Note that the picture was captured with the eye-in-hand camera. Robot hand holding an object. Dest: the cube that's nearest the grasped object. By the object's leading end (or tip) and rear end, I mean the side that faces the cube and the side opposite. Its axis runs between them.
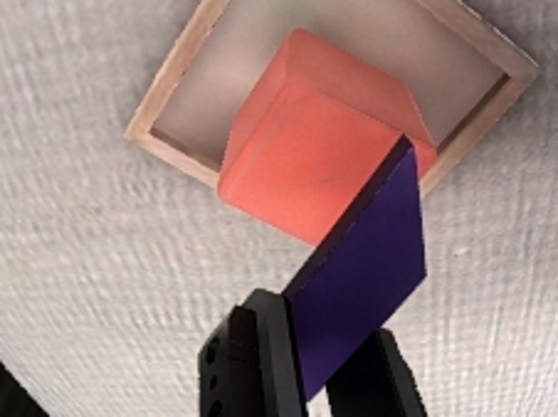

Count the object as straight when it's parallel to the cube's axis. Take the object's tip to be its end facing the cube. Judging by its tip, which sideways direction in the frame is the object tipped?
Left

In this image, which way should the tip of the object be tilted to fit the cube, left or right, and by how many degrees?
Right, 11.5 degrees

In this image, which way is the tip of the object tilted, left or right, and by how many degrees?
Left, 11.5 degrees

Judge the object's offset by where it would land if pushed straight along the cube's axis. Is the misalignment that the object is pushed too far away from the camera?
No

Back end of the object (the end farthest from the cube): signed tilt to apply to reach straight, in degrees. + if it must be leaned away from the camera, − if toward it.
3.7°

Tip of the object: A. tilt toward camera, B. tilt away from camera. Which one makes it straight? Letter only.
A

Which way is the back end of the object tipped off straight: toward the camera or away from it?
The back end is tipped toward the camera.

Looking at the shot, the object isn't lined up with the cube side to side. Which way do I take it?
Left
